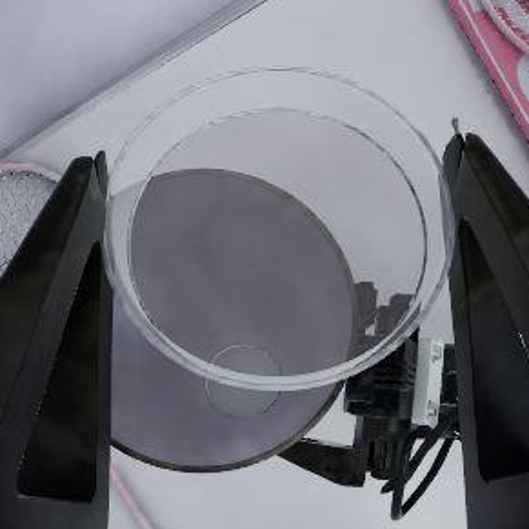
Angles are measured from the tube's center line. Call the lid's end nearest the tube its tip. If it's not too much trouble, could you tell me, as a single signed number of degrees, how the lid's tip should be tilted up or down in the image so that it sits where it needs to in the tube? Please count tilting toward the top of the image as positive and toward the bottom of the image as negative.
+6°
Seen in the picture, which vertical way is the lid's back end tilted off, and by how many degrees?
Up, 6°
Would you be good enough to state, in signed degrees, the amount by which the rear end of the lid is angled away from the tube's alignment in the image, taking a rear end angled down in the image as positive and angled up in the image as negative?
-6°
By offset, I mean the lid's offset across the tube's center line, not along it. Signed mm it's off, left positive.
-16.1 mm
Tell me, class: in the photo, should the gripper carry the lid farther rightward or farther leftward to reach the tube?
It should carry it farther leftward.
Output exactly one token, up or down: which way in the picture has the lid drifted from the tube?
up
